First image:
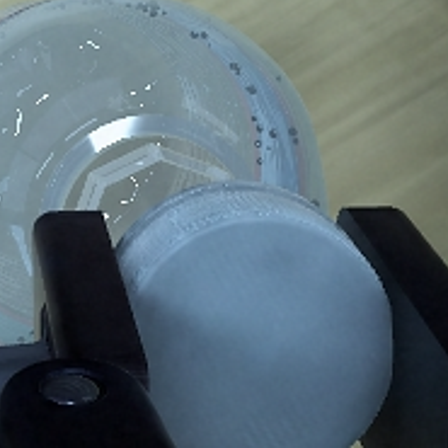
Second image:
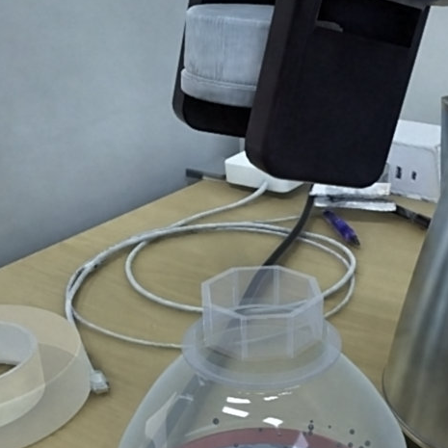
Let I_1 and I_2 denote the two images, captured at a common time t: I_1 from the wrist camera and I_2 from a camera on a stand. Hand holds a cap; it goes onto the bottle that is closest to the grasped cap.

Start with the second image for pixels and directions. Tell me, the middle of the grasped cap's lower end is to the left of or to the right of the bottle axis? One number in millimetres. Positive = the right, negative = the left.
+1.6
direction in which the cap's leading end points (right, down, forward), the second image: [-0.06, 0.88, 0.48]
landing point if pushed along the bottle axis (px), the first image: [177, 261]
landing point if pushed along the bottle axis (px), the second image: [269, 284]
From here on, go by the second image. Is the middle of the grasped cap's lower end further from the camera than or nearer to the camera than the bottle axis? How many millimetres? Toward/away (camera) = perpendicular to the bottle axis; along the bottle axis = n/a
further, 2.5 mm
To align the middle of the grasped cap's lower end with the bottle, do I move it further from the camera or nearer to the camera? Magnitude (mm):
nearer, 2.5 mm
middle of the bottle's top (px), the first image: [165, 241]
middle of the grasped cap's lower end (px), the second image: [269, 92]
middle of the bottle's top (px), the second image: [261, 290]
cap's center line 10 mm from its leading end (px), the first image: [252, 344]
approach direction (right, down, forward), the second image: [0.01, 0.86, 0.51]
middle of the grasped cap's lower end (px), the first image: [232, 316]
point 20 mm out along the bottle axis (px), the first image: [192, 268]
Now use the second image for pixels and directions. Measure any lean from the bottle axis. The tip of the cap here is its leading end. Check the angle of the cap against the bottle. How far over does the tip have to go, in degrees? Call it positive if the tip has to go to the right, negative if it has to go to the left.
+4°
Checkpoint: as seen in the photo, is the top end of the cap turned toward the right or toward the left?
right
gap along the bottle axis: 34.7 mm
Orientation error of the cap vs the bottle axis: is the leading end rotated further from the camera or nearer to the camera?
nearer
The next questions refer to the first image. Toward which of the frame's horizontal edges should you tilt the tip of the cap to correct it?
Toward the bottom edge
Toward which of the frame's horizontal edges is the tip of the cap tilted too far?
Toward the top edge
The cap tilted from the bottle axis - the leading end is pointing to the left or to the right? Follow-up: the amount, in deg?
0°
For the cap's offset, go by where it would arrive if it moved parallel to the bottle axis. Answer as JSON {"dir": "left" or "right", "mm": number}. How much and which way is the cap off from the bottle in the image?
{"dir": "right", "mm": 1.5}
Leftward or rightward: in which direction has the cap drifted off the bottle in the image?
Rightward
